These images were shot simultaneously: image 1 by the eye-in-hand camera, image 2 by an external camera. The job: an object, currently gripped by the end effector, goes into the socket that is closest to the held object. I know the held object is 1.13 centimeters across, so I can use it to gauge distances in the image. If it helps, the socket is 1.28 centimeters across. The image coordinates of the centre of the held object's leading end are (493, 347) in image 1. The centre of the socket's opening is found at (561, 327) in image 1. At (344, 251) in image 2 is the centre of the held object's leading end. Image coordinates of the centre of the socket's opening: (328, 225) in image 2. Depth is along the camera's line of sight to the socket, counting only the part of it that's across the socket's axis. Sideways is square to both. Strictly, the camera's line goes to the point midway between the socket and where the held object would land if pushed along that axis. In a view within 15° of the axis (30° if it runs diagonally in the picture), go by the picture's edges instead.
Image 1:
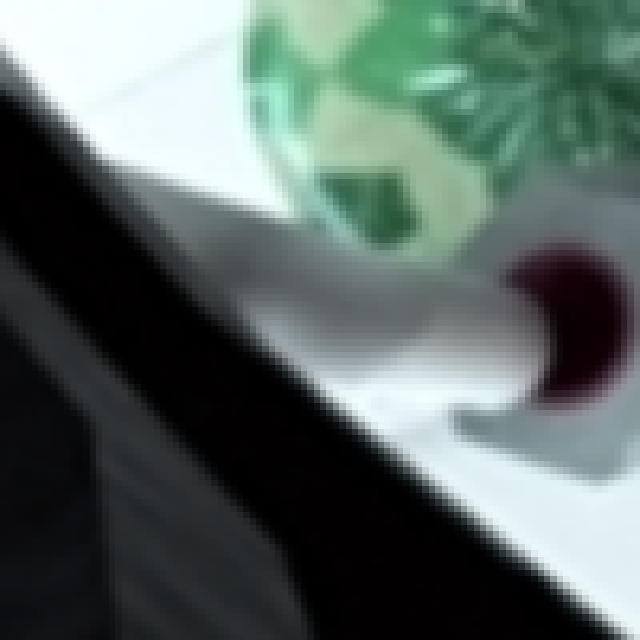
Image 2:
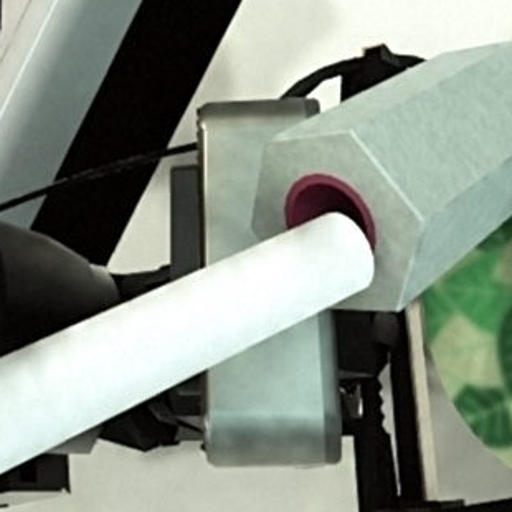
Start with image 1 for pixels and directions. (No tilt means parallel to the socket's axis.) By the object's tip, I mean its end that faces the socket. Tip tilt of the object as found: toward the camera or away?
As found, the tip is tilted 13.4° away from the camera.
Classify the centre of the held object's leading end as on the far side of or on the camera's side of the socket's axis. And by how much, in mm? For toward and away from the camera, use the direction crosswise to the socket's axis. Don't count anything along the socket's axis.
Far side, 5.3 mm
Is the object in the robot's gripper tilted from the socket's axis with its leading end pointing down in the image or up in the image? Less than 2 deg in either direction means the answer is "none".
Down
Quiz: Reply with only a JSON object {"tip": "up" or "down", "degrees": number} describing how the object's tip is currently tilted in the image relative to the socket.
{"tip": "down", "degrees": 6.7}
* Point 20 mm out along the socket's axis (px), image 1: (457, 351)
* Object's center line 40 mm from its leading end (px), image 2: (89, 372)
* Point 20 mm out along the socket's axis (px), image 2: (242, 281)
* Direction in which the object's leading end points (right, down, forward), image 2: [0.81, -0.30, 0.50]
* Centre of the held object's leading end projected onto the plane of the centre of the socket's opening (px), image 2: (359, 240)
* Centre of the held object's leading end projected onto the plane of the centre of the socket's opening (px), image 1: (512, 342)
